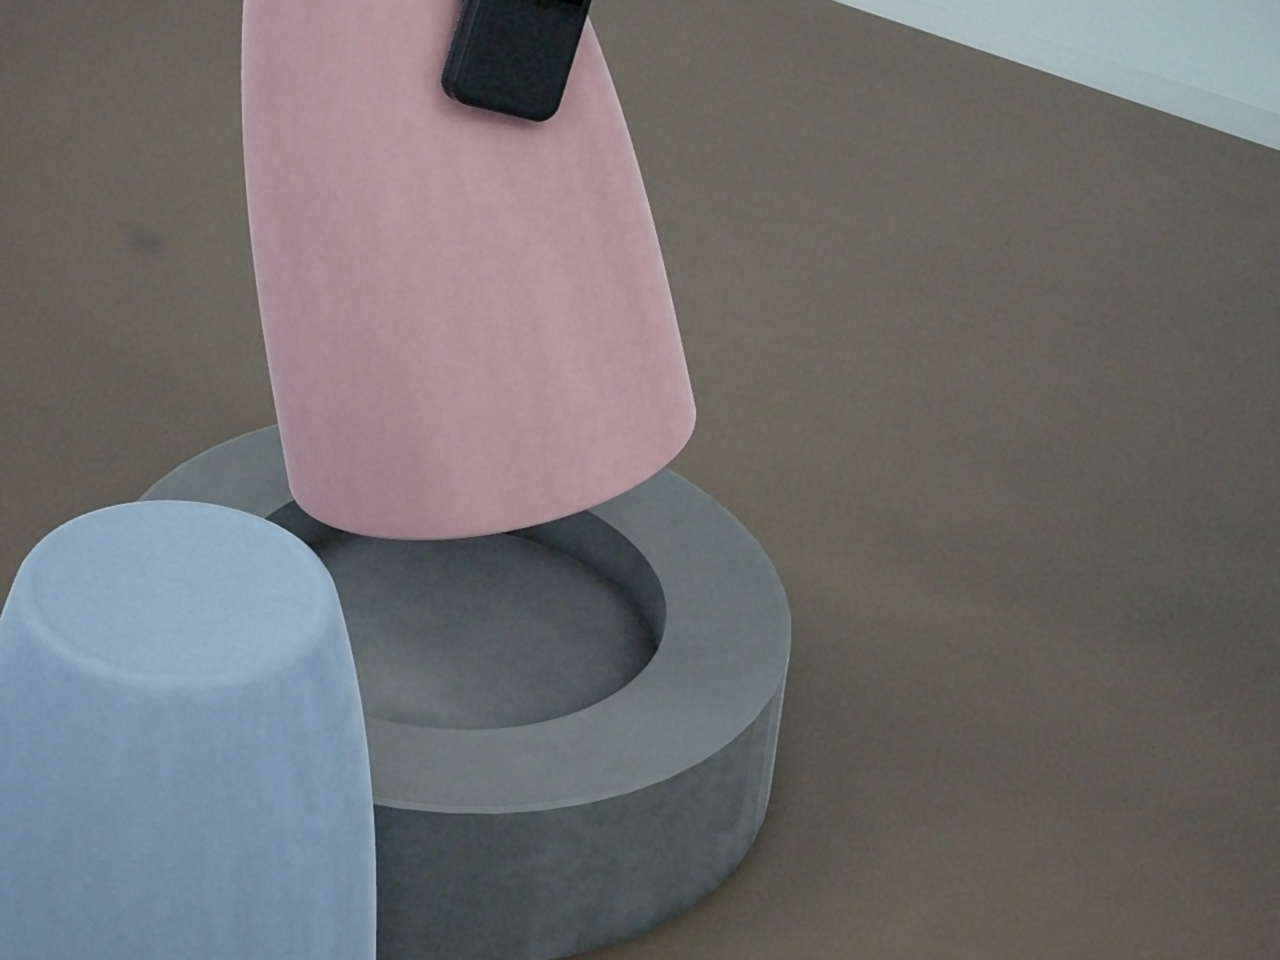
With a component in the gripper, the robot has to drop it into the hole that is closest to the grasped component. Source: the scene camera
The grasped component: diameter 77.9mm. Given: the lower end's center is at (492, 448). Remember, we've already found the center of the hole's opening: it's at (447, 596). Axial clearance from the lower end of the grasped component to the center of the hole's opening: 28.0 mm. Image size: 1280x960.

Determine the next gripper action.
Tilt the component's upper end 15° right and 9° to the near side, pivoting on its lower end. Move the component 6.0 mm left and 9.8 mm to the near side. Then slide it straight in.
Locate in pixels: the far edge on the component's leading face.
(508, 365)
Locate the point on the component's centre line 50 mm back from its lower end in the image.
(445, 204)
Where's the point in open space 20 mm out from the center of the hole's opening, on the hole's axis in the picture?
(455, 509)
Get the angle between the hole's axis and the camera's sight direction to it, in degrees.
55°
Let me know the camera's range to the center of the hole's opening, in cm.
92.8 cm
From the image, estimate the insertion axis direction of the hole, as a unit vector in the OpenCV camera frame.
[-0.10, 0.82, 0.56]
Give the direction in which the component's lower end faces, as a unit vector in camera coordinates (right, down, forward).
[0.16, 0.90, 0.41]
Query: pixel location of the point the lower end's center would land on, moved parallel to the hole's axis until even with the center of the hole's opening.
(481, 569)
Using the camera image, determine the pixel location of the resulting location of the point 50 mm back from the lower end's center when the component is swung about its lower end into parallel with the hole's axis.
(514, 222)
